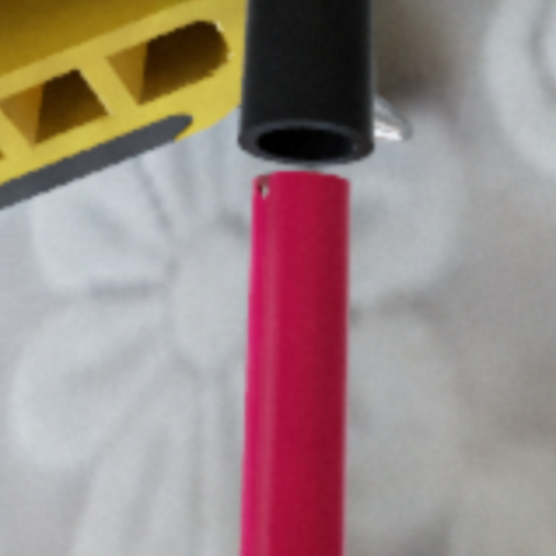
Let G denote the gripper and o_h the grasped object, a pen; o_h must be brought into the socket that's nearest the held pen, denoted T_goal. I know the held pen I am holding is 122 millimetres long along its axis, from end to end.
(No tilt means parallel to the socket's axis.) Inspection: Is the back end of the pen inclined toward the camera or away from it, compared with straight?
The back end is inclined 7.5° away from the camera.
